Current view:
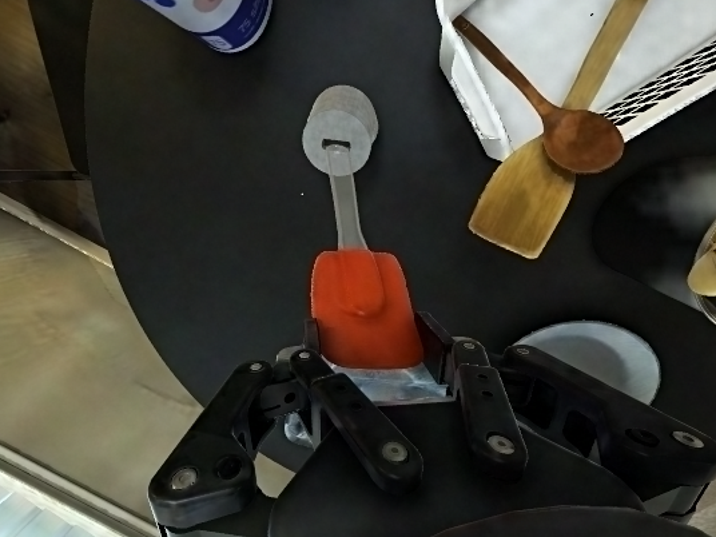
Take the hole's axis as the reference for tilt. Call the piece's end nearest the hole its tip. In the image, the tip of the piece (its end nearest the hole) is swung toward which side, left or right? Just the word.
left
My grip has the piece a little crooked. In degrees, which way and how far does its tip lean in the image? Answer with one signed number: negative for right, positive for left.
11°
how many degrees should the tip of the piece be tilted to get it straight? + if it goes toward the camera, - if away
+14°
